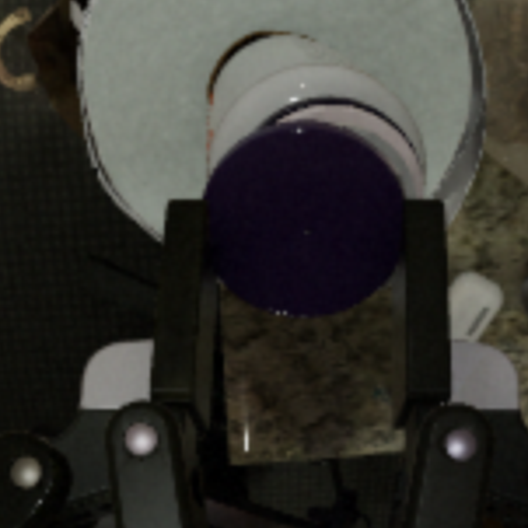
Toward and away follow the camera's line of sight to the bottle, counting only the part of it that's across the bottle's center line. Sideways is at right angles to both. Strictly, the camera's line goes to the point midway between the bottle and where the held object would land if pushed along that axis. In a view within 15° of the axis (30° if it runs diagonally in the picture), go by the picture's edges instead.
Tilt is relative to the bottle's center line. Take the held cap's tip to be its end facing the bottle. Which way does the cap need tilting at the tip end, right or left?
Left

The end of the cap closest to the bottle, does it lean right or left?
It leans right.

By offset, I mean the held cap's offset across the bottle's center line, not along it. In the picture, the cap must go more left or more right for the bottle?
More right

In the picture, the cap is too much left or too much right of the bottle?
Too much left

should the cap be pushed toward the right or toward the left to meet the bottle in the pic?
toward the right
